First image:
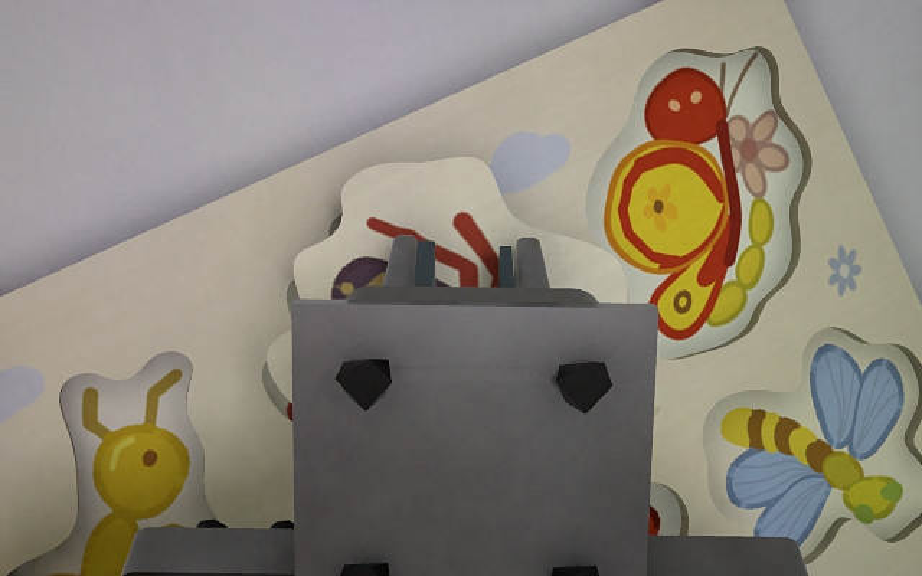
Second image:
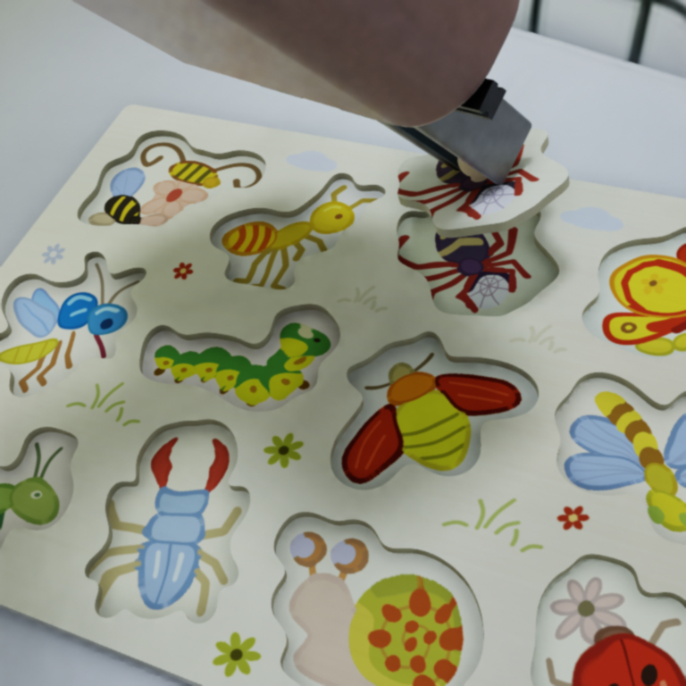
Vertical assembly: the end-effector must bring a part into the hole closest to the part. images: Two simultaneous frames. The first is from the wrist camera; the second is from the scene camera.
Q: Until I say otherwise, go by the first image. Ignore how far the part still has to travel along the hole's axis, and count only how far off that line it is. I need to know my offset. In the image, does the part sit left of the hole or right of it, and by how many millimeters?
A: Left of it, 2 mm

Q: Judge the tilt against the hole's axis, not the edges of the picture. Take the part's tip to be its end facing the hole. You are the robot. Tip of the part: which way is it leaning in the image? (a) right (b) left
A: a

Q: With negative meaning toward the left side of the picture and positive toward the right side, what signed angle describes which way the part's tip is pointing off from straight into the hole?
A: +16°

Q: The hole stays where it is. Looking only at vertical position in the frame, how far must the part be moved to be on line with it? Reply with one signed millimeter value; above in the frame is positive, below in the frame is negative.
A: -4 mm

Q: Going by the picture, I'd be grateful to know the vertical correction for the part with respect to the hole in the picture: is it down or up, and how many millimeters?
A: Down, 4 mm

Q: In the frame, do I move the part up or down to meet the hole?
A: down
